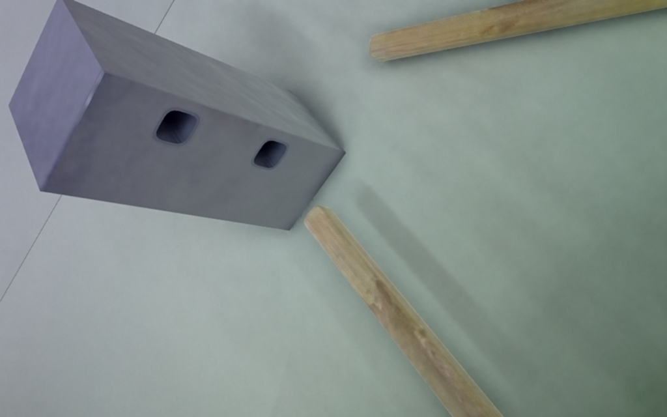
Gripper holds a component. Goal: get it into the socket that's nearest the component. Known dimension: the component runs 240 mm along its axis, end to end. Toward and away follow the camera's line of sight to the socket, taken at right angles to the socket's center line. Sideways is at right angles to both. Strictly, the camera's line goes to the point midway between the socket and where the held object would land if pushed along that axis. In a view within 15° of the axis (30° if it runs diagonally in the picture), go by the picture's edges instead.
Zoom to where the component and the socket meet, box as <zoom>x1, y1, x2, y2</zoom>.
<zoom>170, 90, 390, 310</zoom>
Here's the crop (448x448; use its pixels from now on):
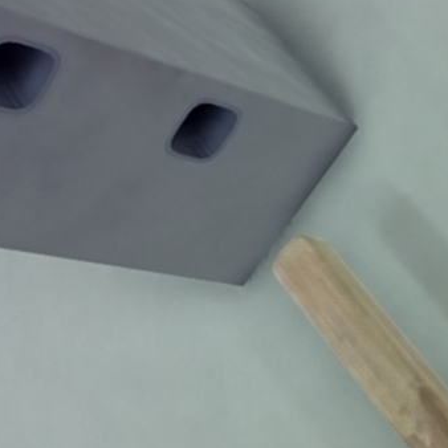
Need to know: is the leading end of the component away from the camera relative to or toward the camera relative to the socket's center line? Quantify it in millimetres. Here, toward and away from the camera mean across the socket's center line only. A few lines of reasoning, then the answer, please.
Leading end at [294, 251], socket at [204, 131]
Gap along the axis ≈ 23.4 mm
Pushed straight in, it lands at [216, 149]
Its miss has a component of 21.7 px away from the camera
Scale that way ≈ 4.55 px/mm
Offset = 21.7 / 4.55 = 4.8 mm
Answer: away, 4.8 mm
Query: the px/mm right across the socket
6.9
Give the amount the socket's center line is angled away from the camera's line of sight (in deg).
48°
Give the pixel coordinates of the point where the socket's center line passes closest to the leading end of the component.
[283, 234]
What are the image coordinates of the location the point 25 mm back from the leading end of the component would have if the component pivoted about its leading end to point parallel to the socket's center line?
[393, 379]
